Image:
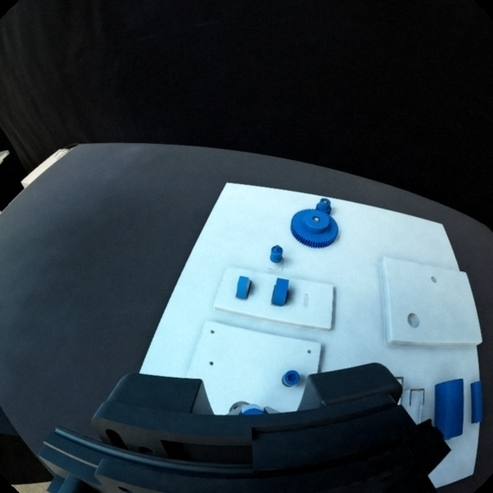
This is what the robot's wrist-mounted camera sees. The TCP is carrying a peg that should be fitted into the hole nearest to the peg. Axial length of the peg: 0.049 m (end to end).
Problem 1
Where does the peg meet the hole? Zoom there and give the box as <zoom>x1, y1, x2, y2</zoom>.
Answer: <zoom>220, 360, 320, 460</zoom>
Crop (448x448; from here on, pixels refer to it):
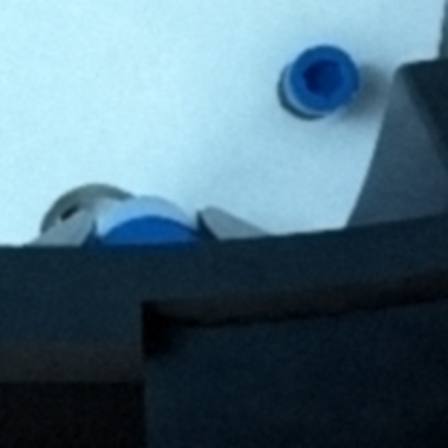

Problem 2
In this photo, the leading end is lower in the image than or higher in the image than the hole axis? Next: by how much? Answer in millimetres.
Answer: 1 mm higher

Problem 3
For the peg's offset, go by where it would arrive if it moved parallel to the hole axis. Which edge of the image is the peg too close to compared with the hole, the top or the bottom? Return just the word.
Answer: top

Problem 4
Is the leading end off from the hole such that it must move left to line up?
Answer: Yes

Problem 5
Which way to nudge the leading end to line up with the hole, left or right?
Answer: Left

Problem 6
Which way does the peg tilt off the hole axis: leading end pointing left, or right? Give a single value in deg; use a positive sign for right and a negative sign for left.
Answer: -0.5

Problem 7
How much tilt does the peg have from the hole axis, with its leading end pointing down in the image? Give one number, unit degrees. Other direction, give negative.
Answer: -3.7
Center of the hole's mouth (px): [99, 240]
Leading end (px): [146, 237]
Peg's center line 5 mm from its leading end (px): [147, 240]
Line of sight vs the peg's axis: 5.8 degrees
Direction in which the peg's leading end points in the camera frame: [0.02, 0.58, 0.81]

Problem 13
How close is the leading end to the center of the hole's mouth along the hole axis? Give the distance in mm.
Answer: Hard to tell from nearly end-on: roughly 0 to 21 mm. A look from the side would settle it.
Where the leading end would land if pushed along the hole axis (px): [146, 235]
